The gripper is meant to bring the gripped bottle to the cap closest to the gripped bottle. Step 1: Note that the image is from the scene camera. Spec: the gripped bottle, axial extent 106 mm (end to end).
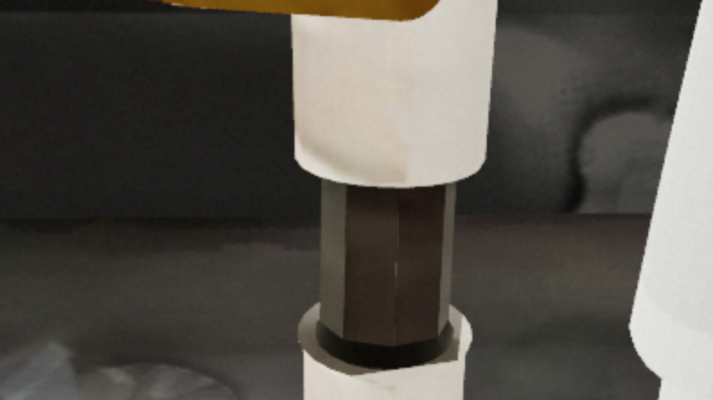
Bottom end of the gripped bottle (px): x=384, y=320
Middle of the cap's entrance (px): x=384, y=332
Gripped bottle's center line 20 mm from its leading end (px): x=387, y=177
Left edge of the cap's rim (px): x=314, y=329
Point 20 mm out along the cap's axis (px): x=389, y=199
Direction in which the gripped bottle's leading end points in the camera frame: [-0.03, 0.91, 0.42]
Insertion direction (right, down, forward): [-0.04, 0.83, 0.55]
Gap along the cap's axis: 1.9 mm
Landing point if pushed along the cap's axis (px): x=384, y=332

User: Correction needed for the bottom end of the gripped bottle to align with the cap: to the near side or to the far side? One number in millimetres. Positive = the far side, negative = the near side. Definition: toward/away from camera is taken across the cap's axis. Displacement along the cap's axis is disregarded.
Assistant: 0.0

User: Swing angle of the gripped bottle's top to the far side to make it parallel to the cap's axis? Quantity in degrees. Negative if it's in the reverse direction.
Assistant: -9

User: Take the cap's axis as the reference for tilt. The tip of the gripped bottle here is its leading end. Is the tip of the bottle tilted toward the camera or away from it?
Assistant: toward

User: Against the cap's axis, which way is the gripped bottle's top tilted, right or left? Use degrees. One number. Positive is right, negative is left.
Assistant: -1

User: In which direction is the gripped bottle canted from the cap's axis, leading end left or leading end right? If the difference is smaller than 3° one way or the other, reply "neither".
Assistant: neither
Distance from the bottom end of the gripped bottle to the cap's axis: 0.0 mm
